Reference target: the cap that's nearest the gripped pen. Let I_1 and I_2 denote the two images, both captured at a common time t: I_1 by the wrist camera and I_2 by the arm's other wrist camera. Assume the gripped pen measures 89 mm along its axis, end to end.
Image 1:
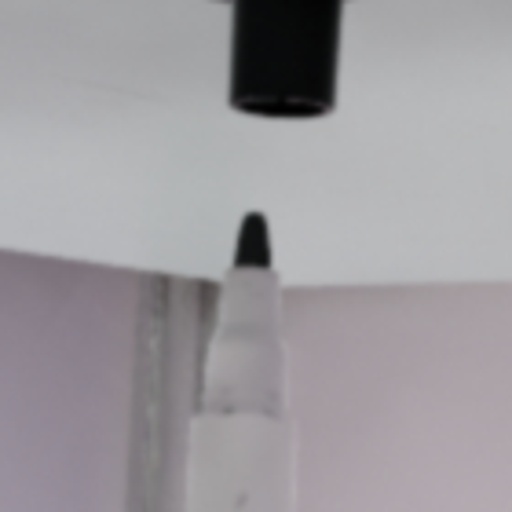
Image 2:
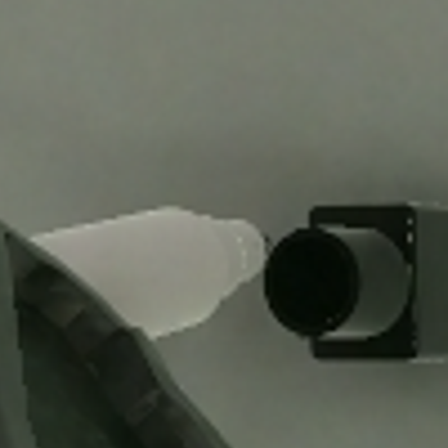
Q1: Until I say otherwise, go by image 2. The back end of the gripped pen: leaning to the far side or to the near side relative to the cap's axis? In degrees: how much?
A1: Near side, 5.3 deg
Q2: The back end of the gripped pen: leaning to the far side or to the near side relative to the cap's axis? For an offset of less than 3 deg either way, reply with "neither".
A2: Near side
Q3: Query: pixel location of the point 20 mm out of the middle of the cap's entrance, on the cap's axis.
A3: [198, 281]
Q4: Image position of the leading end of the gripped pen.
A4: [262, 243]
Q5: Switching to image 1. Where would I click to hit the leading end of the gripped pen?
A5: [254, 213]
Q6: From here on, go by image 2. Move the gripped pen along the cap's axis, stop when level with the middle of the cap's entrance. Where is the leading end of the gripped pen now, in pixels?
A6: [309, 245]
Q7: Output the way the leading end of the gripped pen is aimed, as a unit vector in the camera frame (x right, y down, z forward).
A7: [0.43, 0.01, 0.90]
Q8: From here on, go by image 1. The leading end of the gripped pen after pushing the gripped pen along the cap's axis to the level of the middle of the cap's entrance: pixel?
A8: [259, 112]
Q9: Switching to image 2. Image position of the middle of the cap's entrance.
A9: [310, 282]
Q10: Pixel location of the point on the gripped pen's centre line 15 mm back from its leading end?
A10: [190, 263]
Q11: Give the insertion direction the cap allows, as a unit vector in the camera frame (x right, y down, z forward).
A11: [0.51, 0.12, 0.85]
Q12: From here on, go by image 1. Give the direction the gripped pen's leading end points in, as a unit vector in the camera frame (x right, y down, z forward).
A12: [0.05, -0.99, 0.16]
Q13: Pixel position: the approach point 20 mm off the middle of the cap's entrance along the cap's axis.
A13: [270, 343]
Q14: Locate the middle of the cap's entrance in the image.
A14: [281, 108]
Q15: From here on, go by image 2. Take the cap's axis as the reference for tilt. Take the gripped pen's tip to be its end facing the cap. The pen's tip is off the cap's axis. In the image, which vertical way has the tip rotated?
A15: Up
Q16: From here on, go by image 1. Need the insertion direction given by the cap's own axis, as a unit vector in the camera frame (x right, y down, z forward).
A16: [0.05, -1.00, 0.01]
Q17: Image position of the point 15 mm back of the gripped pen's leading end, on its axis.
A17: [246, 384]
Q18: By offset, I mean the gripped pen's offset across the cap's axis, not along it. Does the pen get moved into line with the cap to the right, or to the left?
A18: right
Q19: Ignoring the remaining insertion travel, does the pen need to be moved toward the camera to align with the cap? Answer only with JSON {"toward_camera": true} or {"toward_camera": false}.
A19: {"toward_camera": true}
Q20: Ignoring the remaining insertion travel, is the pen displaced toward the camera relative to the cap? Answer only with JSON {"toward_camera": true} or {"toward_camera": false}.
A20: {"toward_camera": false}
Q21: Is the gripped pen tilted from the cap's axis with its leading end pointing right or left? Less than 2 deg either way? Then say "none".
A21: none
